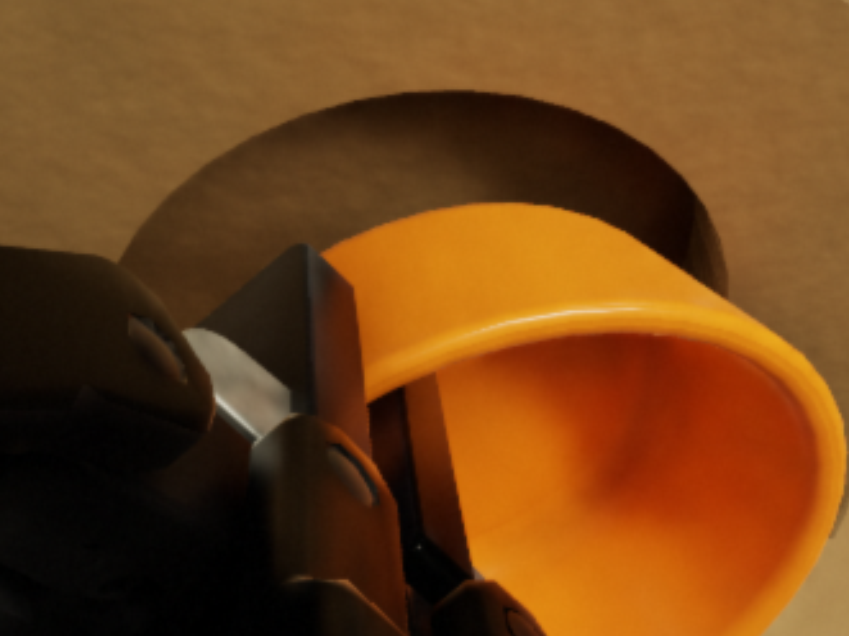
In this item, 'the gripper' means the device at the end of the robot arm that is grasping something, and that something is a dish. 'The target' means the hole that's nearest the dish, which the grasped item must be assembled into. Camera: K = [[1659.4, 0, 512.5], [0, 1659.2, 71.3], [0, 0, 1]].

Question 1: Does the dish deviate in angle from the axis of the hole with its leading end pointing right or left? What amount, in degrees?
left, 10 degrees
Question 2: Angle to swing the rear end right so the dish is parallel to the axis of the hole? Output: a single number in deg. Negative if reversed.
-10
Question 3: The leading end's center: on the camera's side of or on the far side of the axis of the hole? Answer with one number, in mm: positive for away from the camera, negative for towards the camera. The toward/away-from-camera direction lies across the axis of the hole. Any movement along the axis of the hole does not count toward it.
+3.2
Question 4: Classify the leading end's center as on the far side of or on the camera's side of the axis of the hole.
far side
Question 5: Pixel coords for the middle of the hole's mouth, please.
(421, 340)
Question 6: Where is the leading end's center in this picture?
(432, 398)
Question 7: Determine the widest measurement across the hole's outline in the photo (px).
634 px
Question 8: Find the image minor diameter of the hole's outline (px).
443 px
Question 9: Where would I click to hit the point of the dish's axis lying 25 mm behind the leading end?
(502, 571)
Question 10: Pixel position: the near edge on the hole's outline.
(384, 94)
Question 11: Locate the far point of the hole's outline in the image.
(450, 535)
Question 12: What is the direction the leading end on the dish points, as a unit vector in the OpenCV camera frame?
[-0.33, -0.57, 0.75]
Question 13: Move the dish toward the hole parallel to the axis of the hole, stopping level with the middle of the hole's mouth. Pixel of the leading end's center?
(426, 358)
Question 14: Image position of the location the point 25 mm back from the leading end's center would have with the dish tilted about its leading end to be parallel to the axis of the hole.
(459, 580)
